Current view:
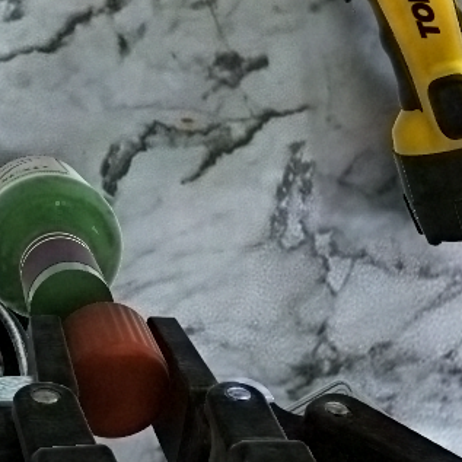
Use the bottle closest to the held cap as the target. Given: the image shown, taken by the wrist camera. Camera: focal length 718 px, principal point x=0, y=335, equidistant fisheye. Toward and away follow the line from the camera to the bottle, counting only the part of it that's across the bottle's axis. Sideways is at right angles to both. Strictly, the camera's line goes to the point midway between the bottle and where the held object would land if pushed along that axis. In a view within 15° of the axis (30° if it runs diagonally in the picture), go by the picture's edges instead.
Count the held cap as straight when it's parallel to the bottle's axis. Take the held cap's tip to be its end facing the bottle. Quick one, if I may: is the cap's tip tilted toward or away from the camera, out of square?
Toward
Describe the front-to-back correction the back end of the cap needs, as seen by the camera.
Leaning toward the camera
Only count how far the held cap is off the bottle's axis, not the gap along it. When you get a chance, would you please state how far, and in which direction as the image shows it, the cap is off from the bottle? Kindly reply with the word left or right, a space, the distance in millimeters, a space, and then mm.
right 4 mm
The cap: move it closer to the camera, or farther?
Closer
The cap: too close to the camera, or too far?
Too far
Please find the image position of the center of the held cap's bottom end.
x=102, y=347
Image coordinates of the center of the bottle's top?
x=72, y=310
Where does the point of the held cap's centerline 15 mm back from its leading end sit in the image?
x=113, y=378
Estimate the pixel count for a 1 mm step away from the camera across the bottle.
4.0
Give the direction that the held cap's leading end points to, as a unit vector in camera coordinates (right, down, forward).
[-0.03, -0.43, 0.90]
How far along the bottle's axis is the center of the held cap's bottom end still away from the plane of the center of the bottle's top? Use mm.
6 mm
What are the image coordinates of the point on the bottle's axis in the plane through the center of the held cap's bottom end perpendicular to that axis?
x=74, y=317
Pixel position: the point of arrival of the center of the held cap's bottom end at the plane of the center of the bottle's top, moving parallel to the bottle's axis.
x=99, y=340
